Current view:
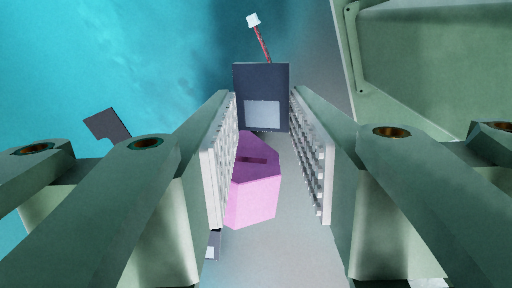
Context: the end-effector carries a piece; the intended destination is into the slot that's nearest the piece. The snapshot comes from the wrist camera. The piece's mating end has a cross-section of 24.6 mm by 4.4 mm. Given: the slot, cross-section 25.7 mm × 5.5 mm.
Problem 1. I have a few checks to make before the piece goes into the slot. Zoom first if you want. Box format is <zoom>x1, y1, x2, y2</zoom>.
<zoom>180, 20, 440, 280</zoom>
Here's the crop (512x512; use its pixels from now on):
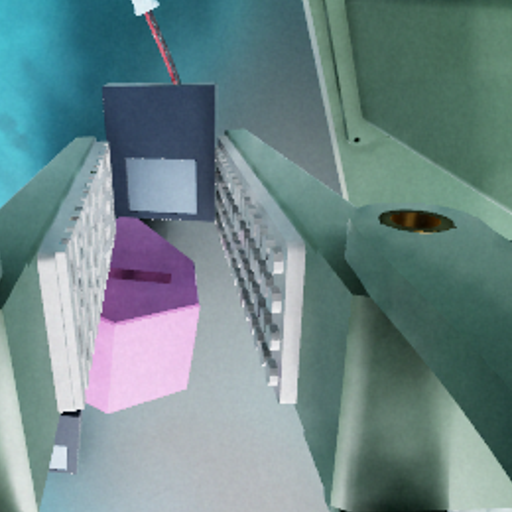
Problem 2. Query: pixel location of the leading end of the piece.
(164, 215)
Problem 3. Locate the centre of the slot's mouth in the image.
(121, 274)
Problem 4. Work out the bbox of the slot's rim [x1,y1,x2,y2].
[69, 264, 171, 284]
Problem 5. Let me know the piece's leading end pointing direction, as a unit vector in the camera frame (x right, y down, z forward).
[0.05, 0.90, 0.43]
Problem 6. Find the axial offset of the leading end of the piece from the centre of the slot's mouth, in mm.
18
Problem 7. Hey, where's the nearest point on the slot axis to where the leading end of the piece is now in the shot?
(127, 208)
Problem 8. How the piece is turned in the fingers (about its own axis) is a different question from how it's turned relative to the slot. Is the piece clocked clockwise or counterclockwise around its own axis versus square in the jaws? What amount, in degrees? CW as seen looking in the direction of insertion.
15 degrees clockwise
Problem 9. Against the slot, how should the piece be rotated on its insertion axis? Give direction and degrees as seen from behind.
Anticlockwise 14°
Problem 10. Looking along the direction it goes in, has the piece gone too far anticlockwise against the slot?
No
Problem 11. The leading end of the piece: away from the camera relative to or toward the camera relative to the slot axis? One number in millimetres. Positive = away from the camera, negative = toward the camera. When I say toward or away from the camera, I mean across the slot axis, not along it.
-2
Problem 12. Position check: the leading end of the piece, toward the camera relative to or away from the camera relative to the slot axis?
toward
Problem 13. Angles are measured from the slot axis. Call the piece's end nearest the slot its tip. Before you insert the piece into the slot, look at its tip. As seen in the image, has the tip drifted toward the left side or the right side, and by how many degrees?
The right side, 9 degrees
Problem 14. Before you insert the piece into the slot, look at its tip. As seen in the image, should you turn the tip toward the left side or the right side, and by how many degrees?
The left side, 9 degrees
